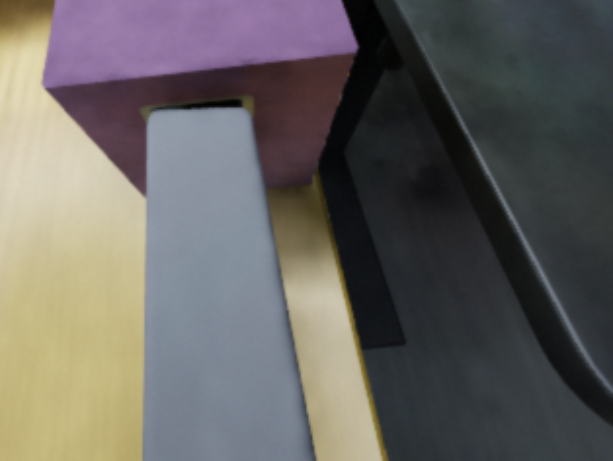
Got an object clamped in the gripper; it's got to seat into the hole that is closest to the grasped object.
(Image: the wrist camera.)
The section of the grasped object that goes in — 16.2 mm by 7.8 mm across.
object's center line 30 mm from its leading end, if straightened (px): (216, 357)
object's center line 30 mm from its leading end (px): (216, 354)
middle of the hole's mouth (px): (198, 112)

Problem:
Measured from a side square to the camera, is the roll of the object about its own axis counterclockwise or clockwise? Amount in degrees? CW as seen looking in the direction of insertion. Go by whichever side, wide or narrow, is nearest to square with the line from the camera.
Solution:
counterclockwise, 3 deg

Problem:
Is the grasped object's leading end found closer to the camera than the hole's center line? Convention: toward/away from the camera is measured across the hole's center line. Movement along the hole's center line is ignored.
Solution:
yes
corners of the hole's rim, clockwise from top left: (149, 108), (242, 98), (243, 117), (158, 125)
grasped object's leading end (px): (198, 117)
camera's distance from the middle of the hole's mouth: 8.3 cm

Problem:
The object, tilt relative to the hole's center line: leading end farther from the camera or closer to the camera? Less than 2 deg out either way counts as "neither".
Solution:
farther

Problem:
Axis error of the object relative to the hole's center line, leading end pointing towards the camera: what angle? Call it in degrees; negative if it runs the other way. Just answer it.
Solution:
-10
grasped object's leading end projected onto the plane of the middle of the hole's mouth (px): (195, 86)
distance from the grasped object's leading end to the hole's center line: 11.2 mm
